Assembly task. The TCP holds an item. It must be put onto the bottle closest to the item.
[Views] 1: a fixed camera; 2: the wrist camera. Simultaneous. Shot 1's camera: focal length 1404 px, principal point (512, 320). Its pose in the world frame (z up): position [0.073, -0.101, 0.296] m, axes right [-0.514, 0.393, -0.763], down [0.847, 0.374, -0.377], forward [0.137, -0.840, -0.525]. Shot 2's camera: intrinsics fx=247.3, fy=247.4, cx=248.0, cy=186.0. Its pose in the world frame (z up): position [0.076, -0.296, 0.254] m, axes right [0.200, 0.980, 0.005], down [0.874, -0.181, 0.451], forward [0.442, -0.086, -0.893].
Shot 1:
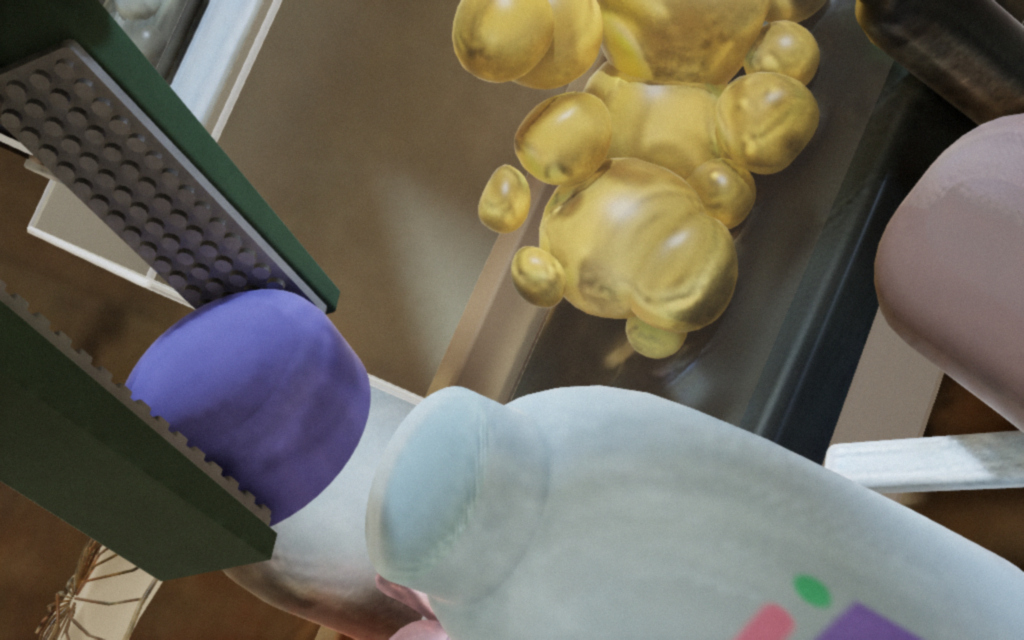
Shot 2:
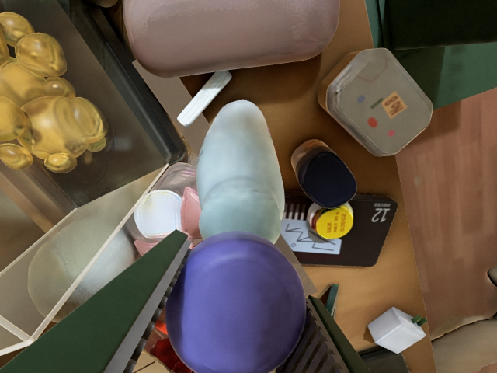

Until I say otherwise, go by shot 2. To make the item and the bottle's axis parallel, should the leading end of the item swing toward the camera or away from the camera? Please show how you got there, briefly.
If it were straight, the item would be seen about 50° from end-on
It's seen about 23° from end-on
Its back end leans 50 - 23 = 27° toward the camera, so its leading end points away from the camera
=> toward
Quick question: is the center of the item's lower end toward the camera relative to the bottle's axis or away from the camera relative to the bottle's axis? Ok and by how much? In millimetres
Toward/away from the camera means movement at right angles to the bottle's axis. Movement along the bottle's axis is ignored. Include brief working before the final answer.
Shot 2: leading end at (235, 291), bottle at (240, 227)
Shot 1: leading end at (262, 433), bottle at (425, 482)
Let g be the gap along the axis, d the offset away from shot 2's camera, and s the offset to the right in shot 2
s ≈ -0.8 mm
In shot 2 it looks 22.0 mm out along the axis: 0.59 g + 0.81 d = 22.0
In shot 1 it looks 29.2 mm out along the axis: 0.86 g + 0.28 d - 0.44 s = 29.2
Solving: g = 32.4 mm, d = 3.6 mm
=> away, 3.6 mm
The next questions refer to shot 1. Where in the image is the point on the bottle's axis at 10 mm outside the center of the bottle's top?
(380, 464)
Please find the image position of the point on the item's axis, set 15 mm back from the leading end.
(216, 382)
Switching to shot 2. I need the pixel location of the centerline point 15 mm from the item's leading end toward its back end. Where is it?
(237, 313)
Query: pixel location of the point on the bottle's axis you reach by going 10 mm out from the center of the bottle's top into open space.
(239, 241)
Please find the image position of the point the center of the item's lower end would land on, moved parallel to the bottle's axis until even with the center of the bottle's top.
(238, 233)
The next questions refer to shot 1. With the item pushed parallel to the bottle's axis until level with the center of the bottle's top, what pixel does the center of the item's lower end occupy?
(413, 492)
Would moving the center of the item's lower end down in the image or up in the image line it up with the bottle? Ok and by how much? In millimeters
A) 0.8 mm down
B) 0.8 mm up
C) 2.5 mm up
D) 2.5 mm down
C
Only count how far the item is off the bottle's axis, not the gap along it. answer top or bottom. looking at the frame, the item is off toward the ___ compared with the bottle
bottom
